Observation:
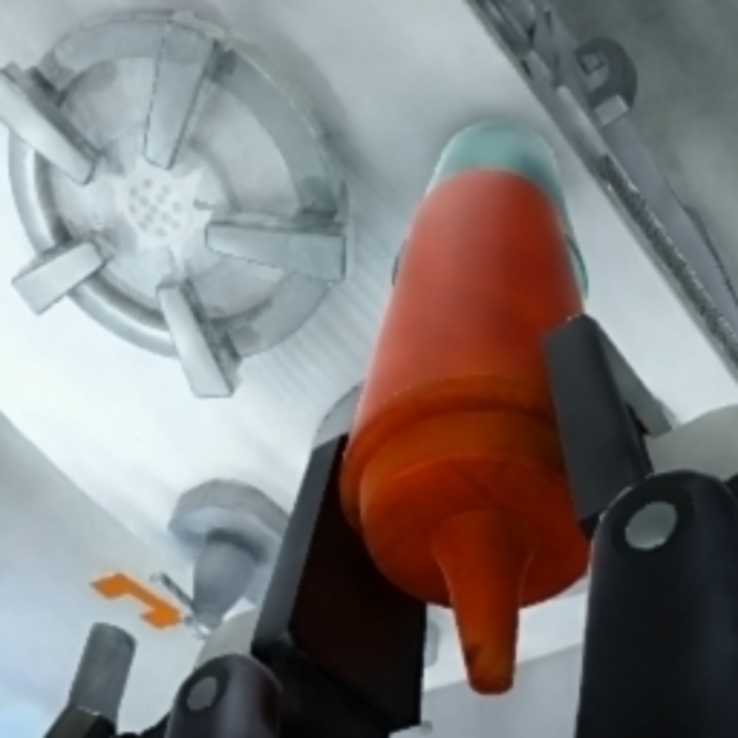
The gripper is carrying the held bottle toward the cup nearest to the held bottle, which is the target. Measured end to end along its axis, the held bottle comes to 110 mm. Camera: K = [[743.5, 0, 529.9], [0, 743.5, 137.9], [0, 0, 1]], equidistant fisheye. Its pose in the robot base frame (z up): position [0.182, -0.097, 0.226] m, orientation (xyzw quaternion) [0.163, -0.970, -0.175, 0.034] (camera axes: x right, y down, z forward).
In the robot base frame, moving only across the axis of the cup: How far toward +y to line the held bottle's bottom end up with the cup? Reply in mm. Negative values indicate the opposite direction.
16
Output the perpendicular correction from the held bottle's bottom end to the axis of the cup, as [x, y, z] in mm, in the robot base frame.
[-5.4, 16.2, 0.0]
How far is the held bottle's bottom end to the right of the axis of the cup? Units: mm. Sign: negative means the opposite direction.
-1
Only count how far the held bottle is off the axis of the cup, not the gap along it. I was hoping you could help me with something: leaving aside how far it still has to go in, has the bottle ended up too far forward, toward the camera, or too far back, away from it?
forward
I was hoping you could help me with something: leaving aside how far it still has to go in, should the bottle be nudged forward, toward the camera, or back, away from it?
back
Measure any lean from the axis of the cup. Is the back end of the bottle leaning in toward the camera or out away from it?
toward
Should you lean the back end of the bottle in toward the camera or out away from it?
away
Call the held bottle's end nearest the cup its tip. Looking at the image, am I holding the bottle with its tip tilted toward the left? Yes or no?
Yes
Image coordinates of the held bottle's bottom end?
(487, 240)
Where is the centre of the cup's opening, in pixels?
(489, 290)
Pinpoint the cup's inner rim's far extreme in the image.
(483, 364)
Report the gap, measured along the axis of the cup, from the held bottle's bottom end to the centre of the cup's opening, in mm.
6
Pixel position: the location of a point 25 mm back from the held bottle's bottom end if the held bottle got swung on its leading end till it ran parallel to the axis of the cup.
(481, 302)
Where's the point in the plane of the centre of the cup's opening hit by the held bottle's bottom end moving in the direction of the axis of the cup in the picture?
(488, 227)
